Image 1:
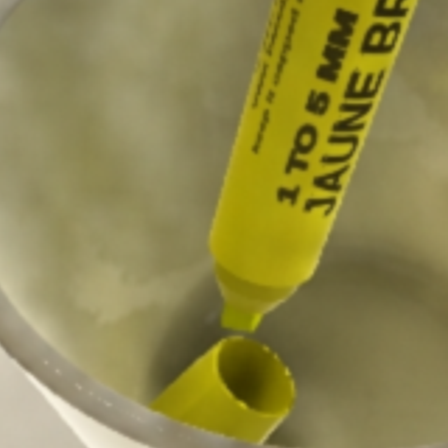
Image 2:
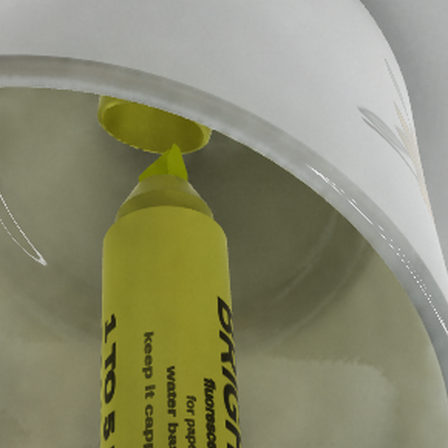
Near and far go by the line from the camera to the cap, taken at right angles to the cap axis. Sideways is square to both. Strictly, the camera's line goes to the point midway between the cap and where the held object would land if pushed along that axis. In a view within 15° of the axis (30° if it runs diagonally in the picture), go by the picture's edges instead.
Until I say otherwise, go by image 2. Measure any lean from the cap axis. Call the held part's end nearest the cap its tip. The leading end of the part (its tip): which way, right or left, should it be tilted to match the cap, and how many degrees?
Right, 10.3°
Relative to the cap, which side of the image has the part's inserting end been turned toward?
Left
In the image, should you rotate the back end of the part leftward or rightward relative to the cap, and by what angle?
Leftward, 10.3°
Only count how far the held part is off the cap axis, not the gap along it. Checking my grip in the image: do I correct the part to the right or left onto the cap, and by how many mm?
Left, 2.4 mm
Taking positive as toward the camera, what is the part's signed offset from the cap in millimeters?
+8.3 mm
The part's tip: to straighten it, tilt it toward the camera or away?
Toward, by 17.7°.
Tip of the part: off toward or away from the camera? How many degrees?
Away, 17.7°
